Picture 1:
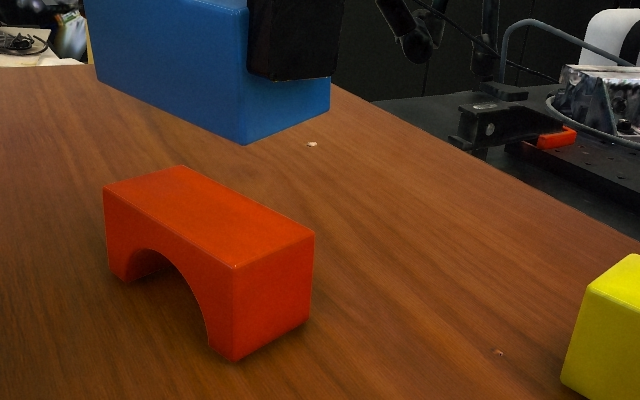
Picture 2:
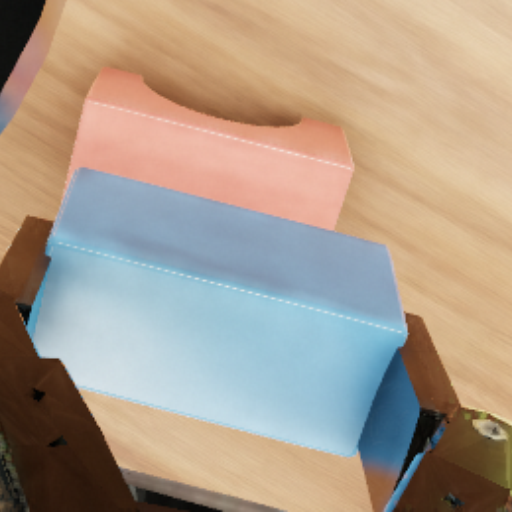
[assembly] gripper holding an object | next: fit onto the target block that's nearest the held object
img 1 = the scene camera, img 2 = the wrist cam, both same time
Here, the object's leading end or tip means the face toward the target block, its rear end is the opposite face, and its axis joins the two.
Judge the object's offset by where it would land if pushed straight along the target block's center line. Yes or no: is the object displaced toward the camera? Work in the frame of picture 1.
Yes

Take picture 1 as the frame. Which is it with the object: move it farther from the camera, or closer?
Move it farther from the camera, 4 mm.

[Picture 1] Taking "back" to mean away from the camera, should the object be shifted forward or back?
back

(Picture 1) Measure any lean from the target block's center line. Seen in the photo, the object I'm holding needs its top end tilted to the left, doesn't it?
No

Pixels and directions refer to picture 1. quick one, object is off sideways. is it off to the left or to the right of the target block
to the right

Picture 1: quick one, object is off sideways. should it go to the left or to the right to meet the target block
to the left

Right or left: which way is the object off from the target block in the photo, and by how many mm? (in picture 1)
Right, 1 mm

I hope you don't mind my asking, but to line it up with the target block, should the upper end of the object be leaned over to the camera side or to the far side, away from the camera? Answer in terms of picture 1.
Far side

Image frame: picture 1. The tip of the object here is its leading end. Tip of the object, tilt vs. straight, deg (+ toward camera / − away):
-5°
